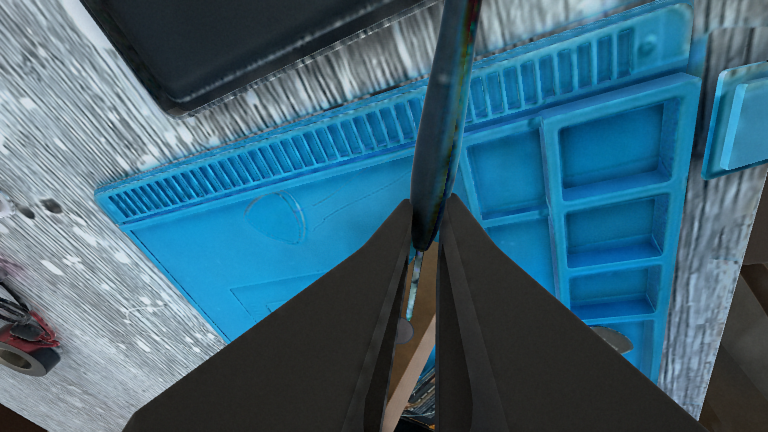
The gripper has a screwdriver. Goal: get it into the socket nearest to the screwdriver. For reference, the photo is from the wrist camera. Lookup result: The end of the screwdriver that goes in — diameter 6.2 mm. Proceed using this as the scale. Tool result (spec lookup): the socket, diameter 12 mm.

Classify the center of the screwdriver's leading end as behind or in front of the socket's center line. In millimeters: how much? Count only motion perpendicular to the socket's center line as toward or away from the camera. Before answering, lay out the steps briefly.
Leading end at (408, 320), socket at (397, 329)
Gap along the axis ≈ 15.5 mm
Pushed straight in, it lands at (403, 346)
Its miss has a component of 14.6 px toward the viewer
Scale that way ≈ 2.2 px/mm
Offset = 14.6 / 2.2 = 6.6 mm
Answer: 6.6 mm in front
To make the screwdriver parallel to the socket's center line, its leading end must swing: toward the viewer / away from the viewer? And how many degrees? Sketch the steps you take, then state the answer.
If it were straight, the screwdriver would be seen about 38° from end-on
It's seen about 39° from end-on
Its back end leans 39 - 38 = 1° away from the viewer, so its leading end points toward the viewer
Answer: 1 degree away
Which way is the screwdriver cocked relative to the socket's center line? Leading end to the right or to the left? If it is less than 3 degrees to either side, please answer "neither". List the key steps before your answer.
Leading end at (408, 320)
50 mm back along its center line: (429, 200)
If it were straight, that would be at (431, 202)
The difference has a component of 2.6 px to the left
At about 3.73 px/mm, that's 2.6 / 3.73 = 0.7 mm
Its back end leans asin(0.7 / 50) = 1° that way, so its leading end points to the right
Answer: neither
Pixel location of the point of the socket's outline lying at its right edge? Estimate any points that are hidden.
(412, 333)
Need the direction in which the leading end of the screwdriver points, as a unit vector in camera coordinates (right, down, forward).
[-0.07, 0.83, 0.55]
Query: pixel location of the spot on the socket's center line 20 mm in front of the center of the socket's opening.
(403, 295)
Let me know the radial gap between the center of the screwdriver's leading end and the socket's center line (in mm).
7.4
